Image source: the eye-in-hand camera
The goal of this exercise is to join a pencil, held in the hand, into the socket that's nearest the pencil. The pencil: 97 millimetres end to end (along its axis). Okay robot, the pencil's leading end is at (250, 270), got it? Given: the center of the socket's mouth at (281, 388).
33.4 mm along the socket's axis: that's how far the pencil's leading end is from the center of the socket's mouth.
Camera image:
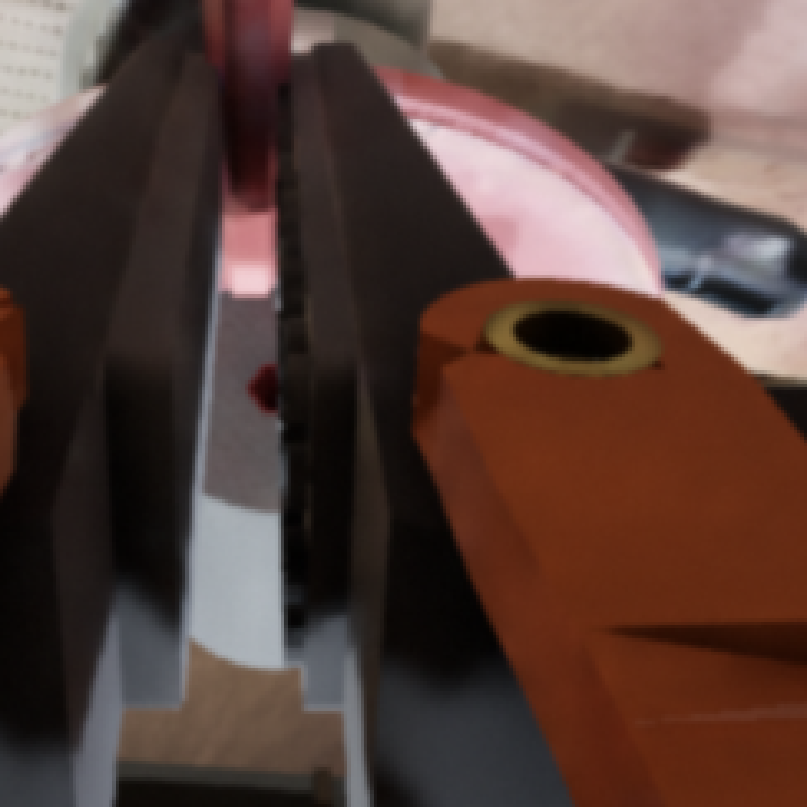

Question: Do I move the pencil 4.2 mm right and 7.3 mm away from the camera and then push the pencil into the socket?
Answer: No. Swing the pencil's rear end 9° away from the camera, pivoting on its leading end. Then make that move, and slide it straight in.
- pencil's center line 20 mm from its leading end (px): (249, 162)
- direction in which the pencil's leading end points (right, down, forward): [-0.01, 0.48, 0.88]
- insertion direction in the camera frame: [-0.02, 0.61, 0.79]
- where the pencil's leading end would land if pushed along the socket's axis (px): (249, 431)
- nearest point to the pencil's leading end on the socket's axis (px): (287, 224)
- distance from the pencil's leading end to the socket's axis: 8.5 mm
